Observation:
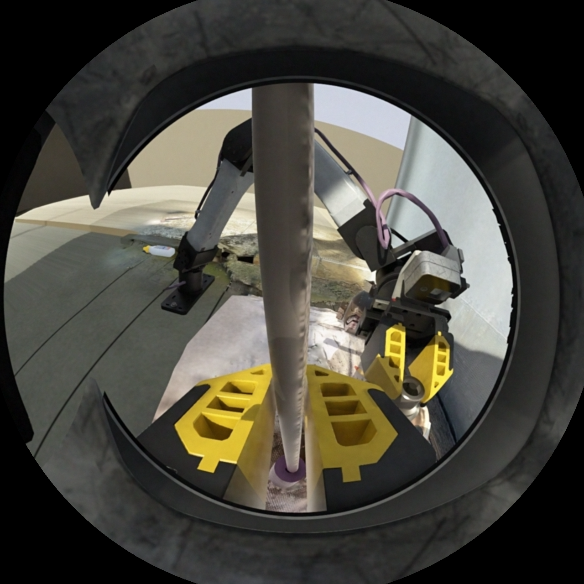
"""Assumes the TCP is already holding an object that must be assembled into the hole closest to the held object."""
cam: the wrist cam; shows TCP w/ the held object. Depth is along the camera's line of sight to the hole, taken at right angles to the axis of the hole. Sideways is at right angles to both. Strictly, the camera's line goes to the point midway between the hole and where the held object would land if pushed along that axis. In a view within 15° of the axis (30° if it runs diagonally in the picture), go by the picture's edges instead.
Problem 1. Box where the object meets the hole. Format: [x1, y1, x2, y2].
[240, 410, 340, 510]
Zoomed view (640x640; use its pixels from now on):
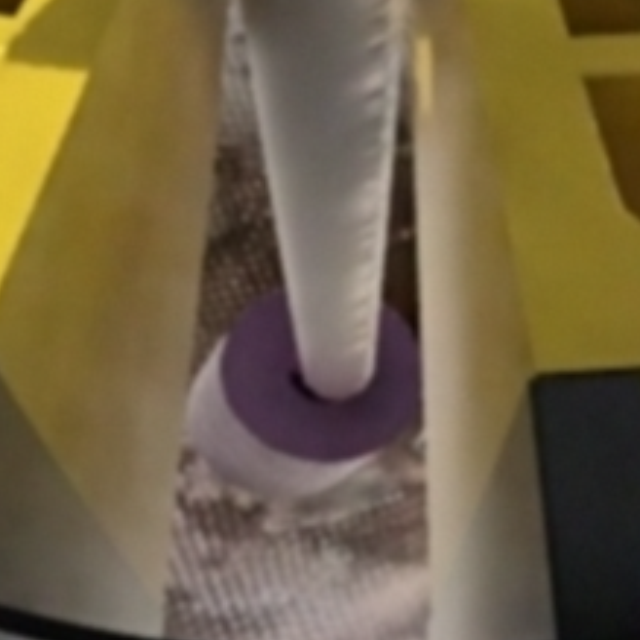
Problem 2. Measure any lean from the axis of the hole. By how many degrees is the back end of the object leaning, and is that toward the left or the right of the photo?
6°, toward the left.
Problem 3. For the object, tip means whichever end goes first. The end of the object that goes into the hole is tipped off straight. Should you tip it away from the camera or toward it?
toward
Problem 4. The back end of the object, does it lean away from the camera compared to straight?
No
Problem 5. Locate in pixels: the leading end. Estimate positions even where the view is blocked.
[336, 369]
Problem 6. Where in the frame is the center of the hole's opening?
[324, 370]
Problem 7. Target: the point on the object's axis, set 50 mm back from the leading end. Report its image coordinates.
[337, 316]
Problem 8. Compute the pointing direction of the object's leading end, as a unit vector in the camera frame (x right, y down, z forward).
[0.00, 0.84, 0.54]
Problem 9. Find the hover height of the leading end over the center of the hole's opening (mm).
1 mm
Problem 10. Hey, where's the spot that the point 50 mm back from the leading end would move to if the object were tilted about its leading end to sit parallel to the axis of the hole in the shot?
[414, 287]
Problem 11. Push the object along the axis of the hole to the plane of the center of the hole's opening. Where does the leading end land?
[334, 371]
